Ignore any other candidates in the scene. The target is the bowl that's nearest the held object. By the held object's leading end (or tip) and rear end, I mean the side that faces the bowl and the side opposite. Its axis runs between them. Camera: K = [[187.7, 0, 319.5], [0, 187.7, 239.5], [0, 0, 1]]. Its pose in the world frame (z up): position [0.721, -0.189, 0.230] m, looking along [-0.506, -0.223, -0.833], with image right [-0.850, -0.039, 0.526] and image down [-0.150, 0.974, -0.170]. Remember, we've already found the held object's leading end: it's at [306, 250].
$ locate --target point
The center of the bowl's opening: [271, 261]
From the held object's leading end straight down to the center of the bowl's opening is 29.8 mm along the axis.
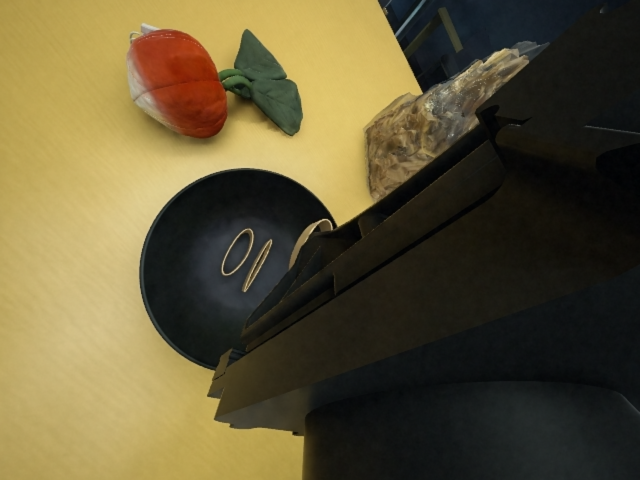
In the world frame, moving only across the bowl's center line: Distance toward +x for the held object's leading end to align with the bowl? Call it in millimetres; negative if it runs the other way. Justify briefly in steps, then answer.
Move toward the bottom of the picture ≈ 1.4 mm, along [-0.33, 0.94, 0.00]
Move further from the camera ≈ -19.4 mm, along [-0.94, -0.33, 0.00]
x: 1.4 × -0.33 + -19.4 × -0.94 = 17.8 mm
Final answer: +17.8

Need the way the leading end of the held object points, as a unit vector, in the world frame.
[0.03, -0.01, -1.00]

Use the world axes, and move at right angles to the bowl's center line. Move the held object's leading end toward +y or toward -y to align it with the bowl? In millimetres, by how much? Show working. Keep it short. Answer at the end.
Move toward the bottom of the picture ≈ 1.4 mm, along [-0.33, 0.94, 0.00]
Move further from the camera ≈ -19.4 mm, along [-0.94, -0.33, 0.00]
y: 1.4 × 0.94 + -19.4 × -0.33 = 7.7 mm
Final answer: +y, 7.7 mm

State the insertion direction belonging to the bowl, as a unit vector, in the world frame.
[0.00, 0.00, -1.00]

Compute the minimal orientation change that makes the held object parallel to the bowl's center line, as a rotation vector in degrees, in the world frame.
[1, 2, 0]

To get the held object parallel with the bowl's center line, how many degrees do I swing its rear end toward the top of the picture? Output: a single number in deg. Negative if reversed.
+1

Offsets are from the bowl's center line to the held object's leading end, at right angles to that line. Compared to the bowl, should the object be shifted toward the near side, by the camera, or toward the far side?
Toward the near side, 19.4 mm.
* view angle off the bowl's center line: 18 degrees
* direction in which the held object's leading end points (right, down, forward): [-0.55, 0.15, 0.82]
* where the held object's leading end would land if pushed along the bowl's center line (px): [291, 254]
